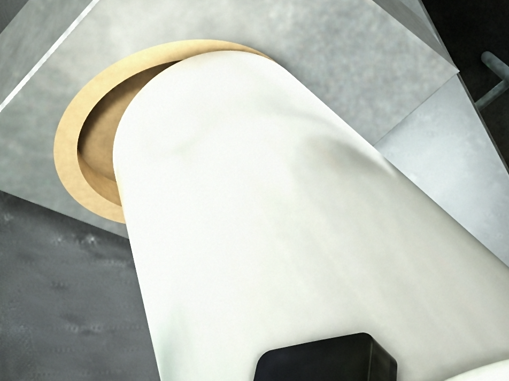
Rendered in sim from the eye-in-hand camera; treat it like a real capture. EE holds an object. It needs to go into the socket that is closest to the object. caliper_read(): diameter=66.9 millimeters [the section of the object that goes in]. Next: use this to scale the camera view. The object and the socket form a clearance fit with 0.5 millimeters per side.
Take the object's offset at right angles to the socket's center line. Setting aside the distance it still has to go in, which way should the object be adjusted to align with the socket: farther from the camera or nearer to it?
Farther

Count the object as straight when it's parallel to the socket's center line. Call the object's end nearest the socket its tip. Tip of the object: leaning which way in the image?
Left

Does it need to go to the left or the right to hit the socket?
left

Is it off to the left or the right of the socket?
right

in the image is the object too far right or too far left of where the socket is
too far right

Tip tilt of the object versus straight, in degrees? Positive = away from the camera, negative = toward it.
+11°

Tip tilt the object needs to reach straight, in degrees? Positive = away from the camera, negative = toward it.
-11°

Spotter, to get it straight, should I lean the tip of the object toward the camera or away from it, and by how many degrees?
Toward the camera, 11°
